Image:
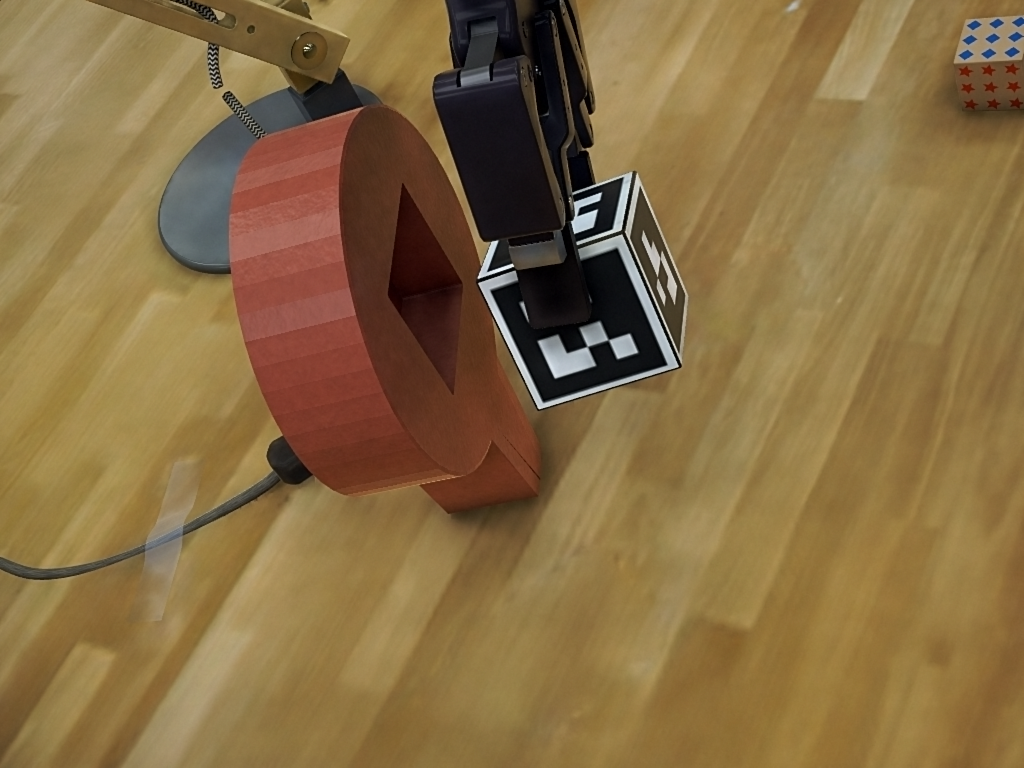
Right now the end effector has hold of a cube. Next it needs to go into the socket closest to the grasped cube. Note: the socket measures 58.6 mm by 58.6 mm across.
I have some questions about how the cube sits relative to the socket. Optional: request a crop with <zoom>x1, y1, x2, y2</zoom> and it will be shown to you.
<zoom>240, 30, 800, 590</zoom>
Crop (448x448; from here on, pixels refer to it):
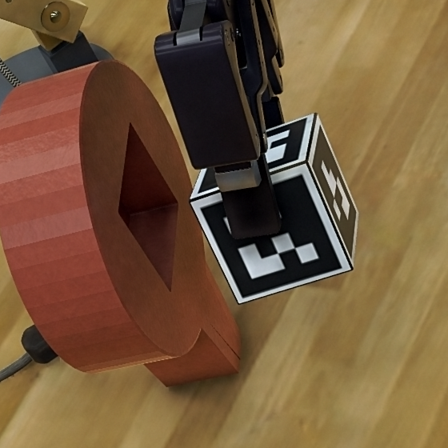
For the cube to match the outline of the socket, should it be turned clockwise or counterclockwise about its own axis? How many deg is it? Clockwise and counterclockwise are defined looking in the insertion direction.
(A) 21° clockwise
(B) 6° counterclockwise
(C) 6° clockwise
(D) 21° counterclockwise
D
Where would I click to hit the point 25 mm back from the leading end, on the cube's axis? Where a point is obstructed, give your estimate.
(271, 210)
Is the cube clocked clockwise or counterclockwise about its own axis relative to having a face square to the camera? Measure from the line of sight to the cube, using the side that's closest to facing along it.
Counterclockwise
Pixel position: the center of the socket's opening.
(150, 207)
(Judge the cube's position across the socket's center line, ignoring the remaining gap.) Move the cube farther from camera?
No
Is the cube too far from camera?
Yes
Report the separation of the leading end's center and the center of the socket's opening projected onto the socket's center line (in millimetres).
30
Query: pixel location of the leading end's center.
(222, 226)
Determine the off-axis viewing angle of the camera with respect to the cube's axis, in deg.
73
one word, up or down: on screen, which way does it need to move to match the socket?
up
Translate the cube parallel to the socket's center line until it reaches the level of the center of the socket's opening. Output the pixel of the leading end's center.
(162, 240)
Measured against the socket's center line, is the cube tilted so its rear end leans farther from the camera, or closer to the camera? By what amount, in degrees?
0°
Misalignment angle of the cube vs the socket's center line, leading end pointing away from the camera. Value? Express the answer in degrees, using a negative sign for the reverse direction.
0
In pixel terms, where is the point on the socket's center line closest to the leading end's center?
(210, 192)
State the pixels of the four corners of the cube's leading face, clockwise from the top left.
(207, 149), (252, 248), (237, 306), (187, 201)
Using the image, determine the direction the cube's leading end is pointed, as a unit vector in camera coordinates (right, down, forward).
[-0.91, 0.28, 0.32]
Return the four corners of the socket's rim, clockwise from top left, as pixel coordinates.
(129, 121), (178, 203), (170, 293), (117, 212)
